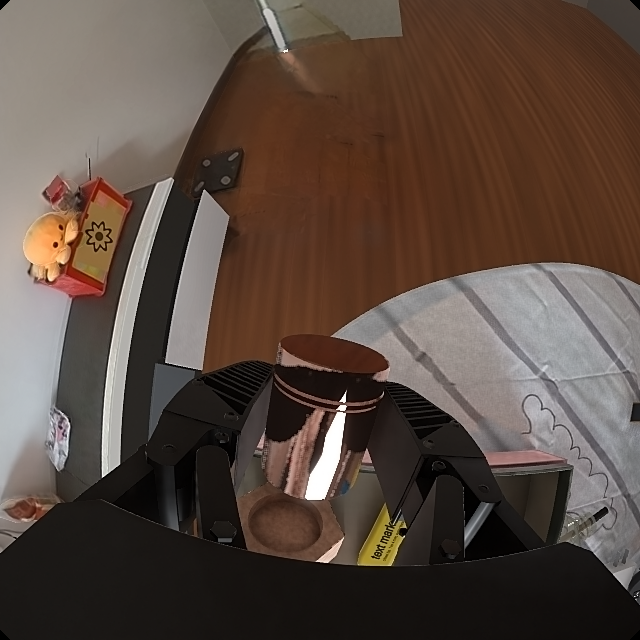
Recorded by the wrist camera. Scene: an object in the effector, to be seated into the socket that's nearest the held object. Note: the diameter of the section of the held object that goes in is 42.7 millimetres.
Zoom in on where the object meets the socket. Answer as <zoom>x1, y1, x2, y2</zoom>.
<zoom>90, 290, 440, 640</zoom>
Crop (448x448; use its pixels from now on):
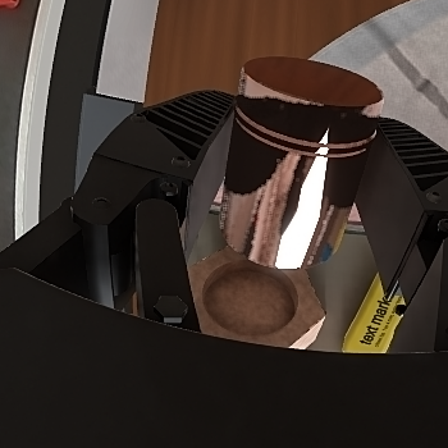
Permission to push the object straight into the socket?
Not yet. Tilt the object's rear end 2 degrees left and 8 degrees closer to the camera, pivoting on its leading end. Move the object 7.0 mm left and 11.2 mm farther from the camera. Then guide it straight in.
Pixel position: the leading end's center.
(279, 228)
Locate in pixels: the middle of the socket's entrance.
(250, 295)
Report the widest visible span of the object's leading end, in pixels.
122 px
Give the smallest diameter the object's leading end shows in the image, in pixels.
74 px
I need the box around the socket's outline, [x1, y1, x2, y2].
[202, 260, 298, 335]
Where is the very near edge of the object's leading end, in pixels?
(274, 270)
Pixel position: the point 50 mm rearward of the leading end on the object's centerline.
(309, 98)
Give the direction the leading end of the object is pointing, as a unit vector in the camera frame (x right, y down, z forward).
[-0.19, 0.96, 0.19]
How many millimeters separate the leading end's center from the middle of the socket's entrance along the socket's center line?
64.7 mm
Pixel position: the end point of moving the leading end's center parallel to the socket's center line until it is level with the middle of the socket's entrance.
(262, 317)
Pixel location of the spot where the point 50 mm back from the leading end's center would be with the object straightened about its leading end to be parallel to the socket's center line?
(302, 108)
